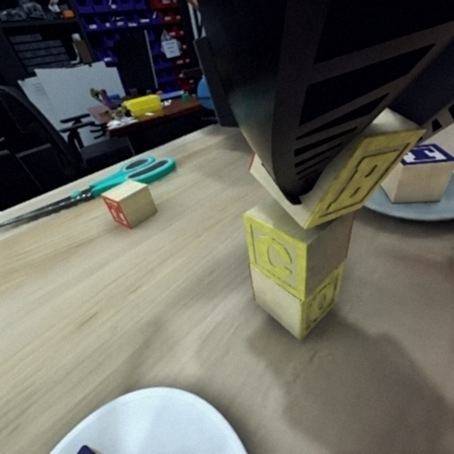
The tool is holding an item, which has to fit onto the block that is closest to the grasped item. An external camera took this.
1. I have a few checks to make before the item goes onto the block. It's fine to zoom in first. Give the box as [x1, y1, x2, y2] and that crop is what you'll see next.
[180, 80, 420, 320]
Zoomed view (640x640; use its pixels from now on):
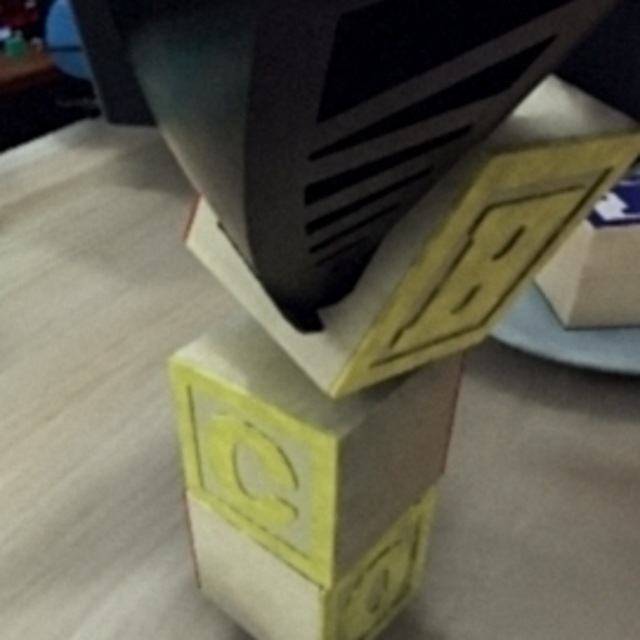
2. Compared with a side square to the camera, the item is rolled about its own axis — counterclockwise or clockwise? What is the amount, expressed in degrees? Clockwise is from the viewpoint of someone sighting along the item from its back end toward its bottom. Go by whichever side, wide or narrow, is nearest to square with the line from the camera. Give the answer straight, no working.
clockwise, 30.1 deg
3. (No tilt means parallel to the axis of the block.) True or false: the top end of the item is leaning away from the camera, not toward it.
False
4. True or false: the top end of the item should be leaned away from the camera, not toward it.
True
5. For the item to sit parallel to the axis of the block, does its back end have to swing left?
yes
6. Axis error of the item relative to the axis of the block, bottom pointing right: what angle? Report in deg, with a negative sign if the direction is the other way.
-22.8
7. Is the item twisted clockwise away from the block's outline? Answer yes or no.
Yes
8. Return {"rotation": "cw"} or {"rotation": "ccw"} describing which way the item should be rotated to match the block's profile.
{"rotation": "ccw"}
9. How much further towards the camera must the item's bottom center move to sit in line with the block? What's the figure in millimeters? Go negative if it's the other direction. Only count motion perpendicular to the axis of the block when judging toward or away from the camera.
0
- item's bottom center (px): (330, 291)
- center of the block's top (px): (313, 341)
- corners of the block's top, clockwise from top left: (169, 355), (298, 274), (468, 326), (336, 438)
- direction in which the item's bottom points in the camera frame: [-0.20, 0.66, 0.72]
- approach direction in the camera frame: [0.16, 0.79, 0.59]
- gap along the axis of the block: 8 mm
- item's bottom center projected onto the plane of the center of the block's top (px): (328, 342)
